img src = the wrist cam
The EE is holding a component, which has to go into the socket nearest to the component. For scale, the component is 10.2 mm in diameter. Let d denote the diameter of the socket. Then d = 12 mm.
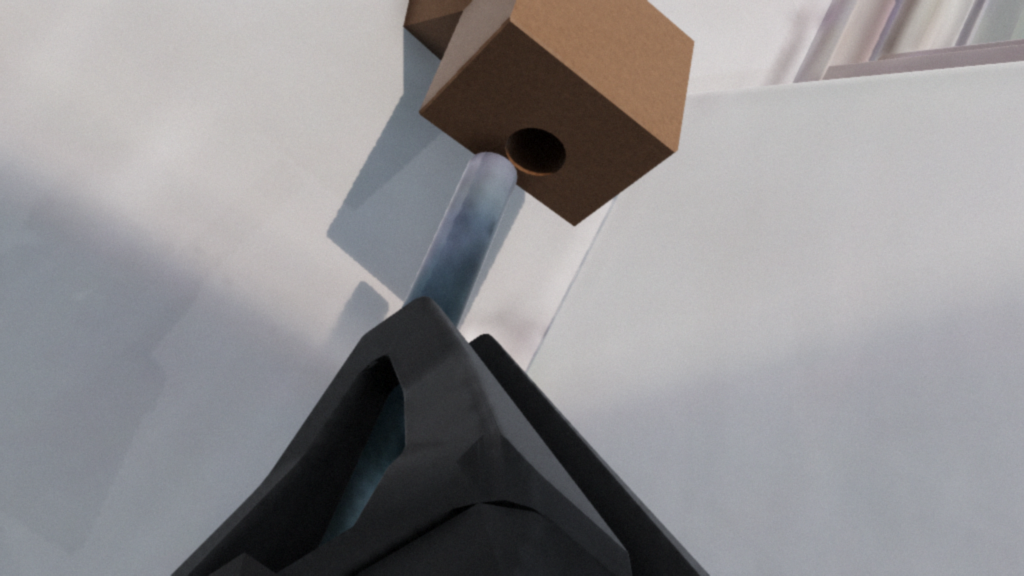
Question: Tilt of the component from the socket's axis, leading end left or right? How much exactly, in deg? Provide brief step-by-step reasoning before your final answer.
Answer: Leading end at (493, 169)
50 mm back along its center line: (407, 369)
If it were straight, that would be at (426, 369)
The difference has a component of 18.3 px left
At about 6.07 px/mm, that's 18.3 / 6.07 = 3.0 mm
Its rear end leans asin(3.0 / 50) = 3° that way, so its leading end points right
=> 3° right

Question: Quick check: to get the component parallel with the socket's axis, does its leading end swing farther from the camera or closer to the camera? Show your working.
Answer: If it were straight, the component would be seen about 44° from end-on
It's seen about 46° from end-on
Its rear end leans 46 - 44 = 2° farther from the camera, so its leading end points closer to the camera
=> Farther

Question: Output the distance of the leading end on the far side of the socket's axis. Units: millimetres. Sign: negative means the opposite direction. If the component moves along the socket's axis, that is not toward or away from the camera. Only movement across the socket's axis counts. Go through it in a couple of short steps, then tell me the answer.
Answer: Leading end at (493, 169), socket at (535, 152)
Gap along the axis ≈ 2.4 mm
Pushed straight in, it lands at (496, 161)
Its miss has a component of 20.4 px farther from the camera
Scale that way ≈ 3.77 px/mm
Offset = 20.4 / 3.77 = 5.4 mm
=> +5.4

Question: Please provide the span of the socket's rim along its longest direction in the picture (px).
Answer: 62

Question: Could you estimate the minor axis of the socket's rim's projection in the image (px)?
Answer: 46

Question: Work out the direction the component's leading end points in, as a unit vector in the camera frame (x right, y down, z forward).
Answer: [0.28, -0.74, 0.61]

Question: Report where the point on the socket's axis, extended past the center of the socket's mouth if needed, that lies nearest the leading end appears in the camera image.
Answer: (533, 160)
